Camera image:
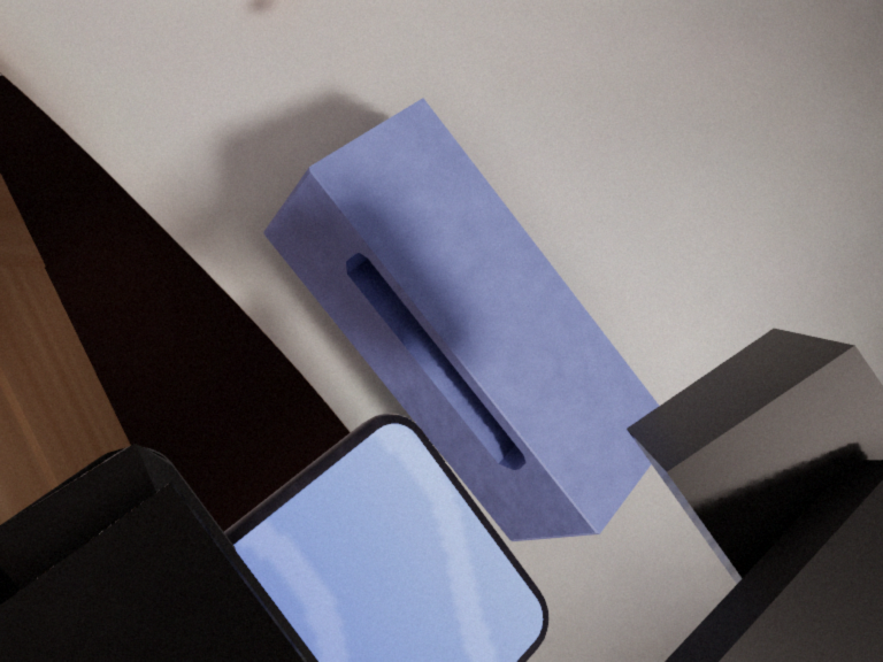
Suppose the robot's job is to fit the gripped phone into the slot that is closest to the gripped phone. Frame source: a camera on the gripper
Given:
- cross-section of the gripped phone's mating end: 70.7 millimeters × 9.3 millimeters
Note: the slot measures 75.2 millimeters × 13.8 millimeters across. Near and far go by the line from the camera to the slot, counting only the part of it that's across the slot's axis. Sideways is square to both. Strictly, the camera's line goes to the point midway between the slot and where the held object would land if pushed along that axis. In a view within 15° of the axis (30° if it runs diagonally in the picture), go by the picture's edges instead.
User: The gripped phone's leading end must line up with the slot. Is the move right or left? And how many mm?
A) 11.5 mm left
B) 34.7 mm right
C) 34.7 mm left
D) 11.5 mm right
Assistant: C
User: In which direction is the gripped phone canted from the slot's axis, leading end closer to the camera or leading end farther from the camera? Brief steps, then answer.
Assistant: Leading end at (478, 510)
30 mm back along its center line: (390, 592)
If it were straight, that would be at (399, 599)
The difference has a component of 3.0 px farther from the camera
At about 1.33 px/mm, that's 3.0 / 1.33 = 2.3 mm
Its rear end leans asin(2.3 / 30) = 4° that way, so its leading end points closer to the camera
Answer: closer
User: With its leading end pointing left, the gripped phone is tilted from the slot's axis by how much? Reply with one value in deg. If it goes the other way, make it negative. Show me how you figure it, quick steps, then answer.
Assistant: Leading end at (478, 510)
30 mm back along its center line: (390, 592)
If it were straight, that would be at (399, 599)
The difference has a component of 10.6 px left
At about 4.38 px/mm, that's 10.6 / 4.38 = 2.4 mm
Its rear end leans asin(2.4 / 30) = 5° that way, so its leading end points right
Answer: -5
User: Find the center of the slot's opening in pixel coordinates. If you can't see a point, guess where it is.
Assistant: (435, 365)
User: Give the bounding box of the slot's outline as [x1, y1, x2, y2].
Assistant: [341, 248, 531, 471]
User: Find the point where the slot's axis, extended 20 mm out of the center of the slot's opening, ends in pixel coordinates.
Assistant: (387, 409)
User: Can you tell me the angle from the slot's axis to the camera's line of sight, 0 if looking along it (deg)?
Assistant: 59 degrees
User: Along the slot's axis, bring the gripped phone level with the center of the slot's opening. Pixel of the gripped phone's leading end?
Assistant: (530, 451)
